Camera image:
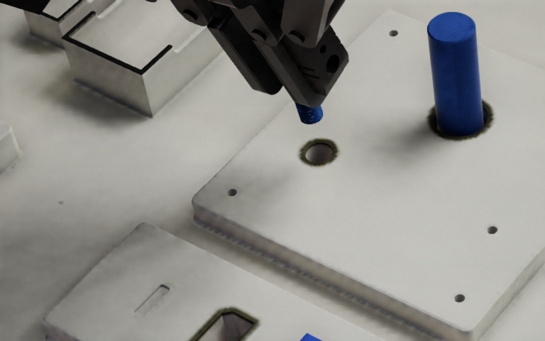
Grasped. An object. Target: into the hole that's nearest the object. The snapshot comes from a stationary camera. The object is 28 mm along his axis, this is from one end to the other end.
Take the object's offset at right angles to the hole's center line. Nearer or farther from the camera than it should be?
nearer

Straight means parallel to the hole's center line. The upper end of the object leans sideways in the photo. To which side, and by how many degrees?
Left, 5.8°
